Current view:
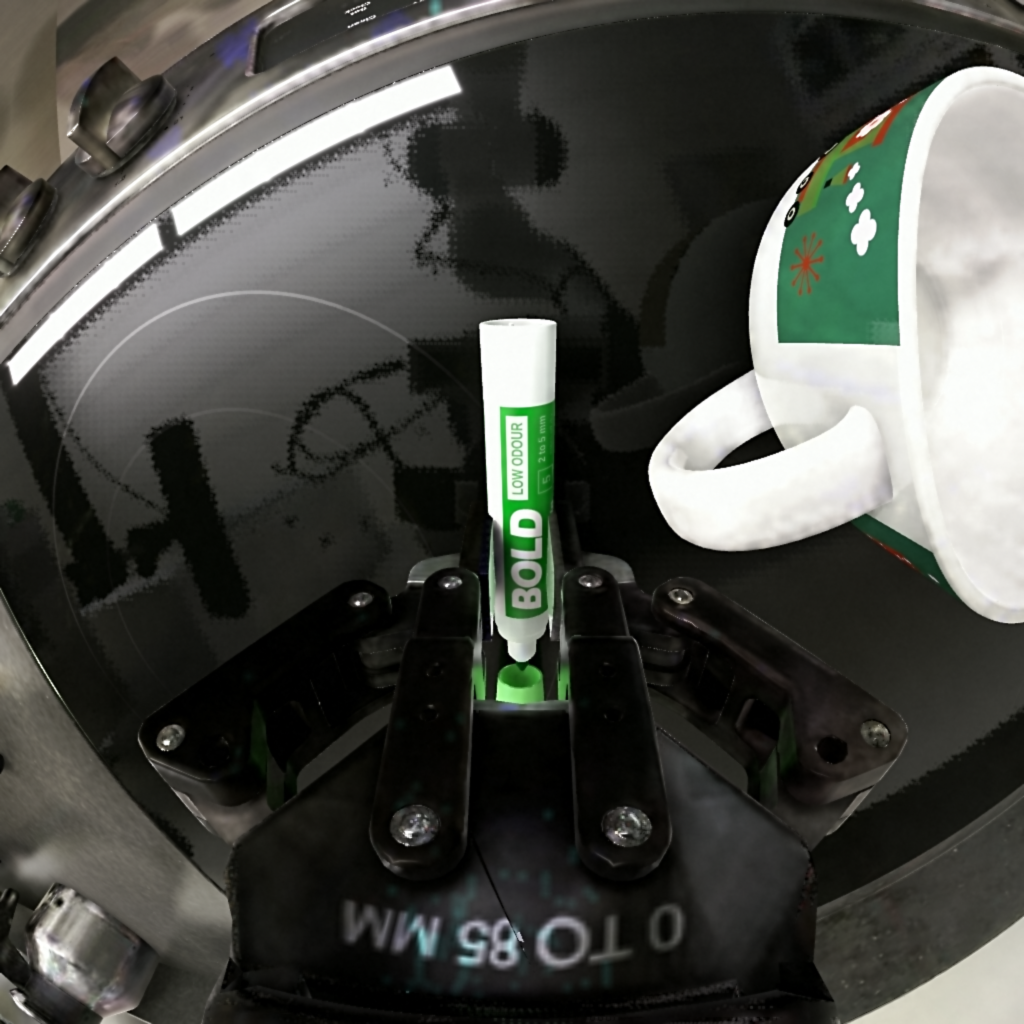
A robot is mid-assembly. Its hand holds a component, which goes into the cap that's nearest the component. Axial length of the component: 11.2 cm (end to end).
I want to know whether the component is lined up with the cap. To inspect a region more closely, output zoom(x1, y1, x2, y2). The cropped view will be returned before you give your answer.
zoom(450, 570, 580, 700)
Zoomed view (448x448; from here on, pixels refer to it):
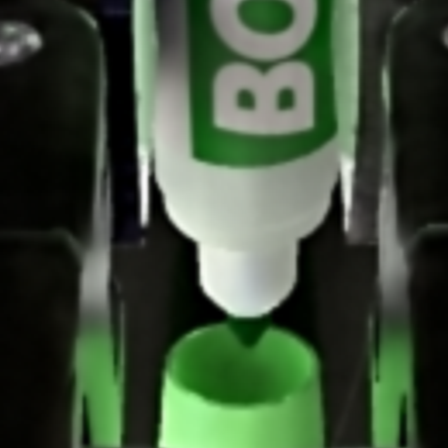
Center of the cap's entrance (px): (242, 363)
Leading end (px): (248, 342)
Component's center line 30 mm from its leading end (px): (246, 105)
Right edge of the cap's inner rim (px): (312, 363)
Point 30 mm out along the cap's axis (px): (242, 96)
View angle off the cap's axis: 54 degrees
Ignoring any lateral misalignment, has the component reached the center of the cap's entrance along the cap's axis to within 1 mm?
Yes
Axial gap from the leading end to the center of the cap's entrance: 0.8 mm
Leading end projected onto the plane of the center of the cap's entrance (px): (248, 348)
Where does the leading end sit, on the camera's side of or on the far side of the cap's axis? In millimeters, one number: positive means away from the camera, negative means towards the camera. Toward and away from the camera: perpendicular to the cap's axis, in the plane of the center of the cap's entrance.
2.6
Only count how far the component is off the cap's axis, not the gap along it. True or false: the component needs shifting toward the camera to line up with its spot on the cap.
True
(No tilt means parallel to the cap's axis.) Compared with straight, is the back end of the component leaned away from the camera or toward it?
Toward the camera
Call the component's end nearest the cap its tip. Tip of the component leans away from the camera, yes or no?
Yes
